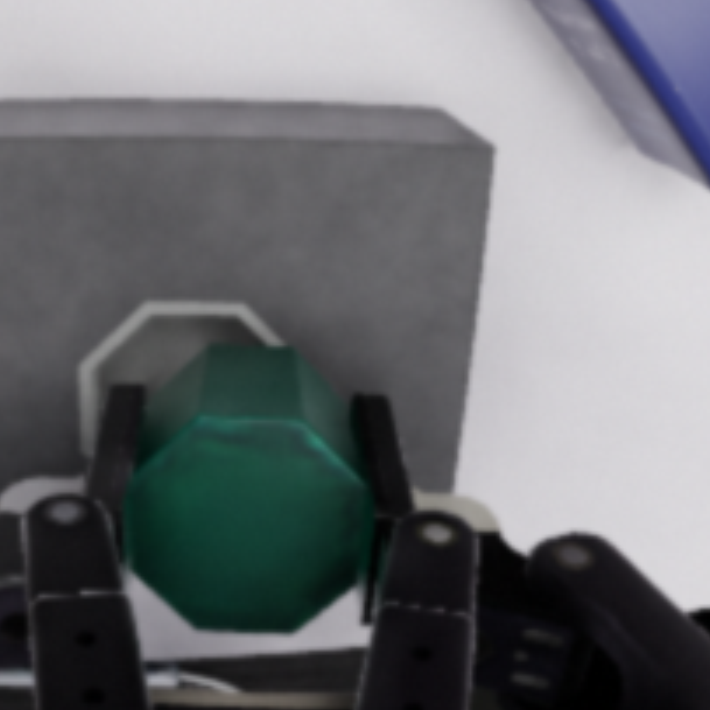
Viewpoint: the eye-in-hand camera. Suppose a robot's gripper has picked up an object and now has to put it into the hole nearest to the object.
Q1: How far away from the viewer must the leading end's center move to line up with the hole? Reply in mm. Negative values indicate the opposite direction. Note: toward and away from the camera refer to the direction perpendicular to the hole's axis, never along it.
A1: -3.9
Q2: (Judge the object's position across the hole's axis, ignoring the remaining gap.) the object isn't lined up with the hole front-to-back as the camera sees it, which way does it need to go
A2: forward, toward the camera
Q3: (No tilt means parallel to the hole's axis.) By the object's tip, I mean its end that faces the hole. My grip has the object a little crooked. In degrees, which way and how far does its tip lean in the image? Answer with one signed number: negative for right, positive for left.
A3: -4°
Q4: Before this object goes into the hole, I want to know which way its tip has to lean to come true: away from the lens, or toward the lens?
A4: Toward the lens
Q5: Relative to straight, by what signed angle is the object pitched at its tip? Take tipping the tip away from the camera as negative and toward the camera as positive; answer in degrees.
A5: -6°
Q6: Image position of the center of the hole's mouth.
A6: [192, 409]
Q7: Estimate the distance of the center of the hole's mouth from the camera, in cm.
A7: 20.4 cm
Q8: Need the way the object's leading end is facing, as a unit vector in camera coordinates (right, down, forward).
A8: [0.01, -0.32, 0.95]
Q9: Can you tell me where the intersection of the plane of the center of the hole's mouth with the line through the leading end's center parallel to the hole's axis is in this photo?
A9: [244, 422]
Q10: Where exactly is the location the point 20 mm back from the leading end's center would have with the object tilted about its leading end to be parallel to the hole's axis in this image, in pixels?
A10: [256, 493]
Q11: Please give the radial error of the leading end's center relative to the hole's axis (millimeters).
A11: 10.4
